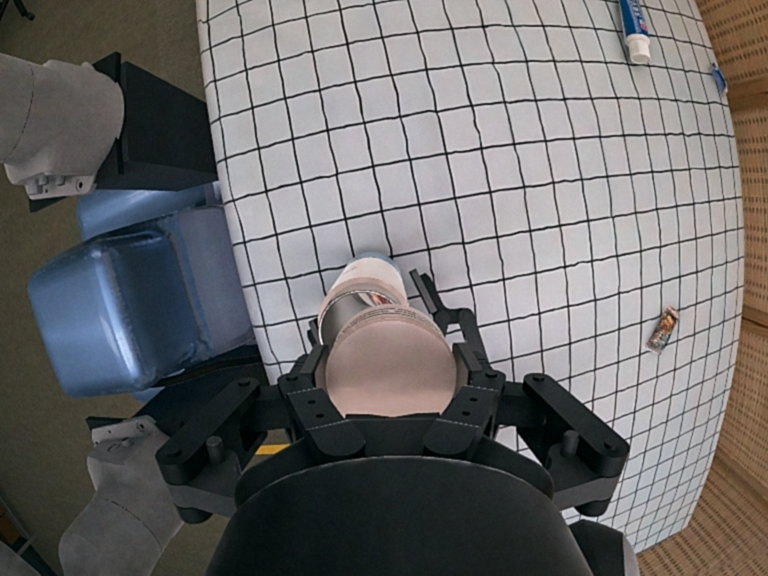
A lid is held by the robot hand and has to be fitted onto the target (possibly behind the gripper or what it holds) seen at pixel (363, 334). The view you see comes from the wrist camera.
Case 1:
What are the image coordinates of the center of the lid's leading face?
x=390, y=360

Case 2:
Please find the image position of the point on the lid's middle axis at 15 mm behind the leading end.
x=390, y=371

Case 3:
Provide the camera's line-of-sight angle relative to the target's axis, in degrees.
20°

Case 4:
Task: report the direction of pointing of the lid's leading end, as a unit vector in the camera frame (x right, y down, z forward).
[0.00, -0.17, 0.99]

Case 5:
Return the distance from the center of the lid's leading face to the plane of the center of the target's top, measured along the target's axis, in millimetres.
25.9 mm

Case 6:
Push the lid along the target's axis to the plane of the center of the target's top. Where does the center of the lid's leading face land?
x=389, y=343

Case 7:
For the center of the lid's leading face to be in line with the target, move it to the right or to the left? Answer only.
left

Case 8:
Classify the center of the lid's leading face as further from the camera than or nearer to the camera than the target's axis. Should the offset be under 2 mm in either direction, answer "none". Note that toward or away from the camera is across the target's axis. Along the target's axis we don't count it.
further

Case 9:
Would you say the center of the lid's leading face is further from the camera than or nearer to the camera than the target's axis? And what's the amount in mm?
further, 5.3 mm

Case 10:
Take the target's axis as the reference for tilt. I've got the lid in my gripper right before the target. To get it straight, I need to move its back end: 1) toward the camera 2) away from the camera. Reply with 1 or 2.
2
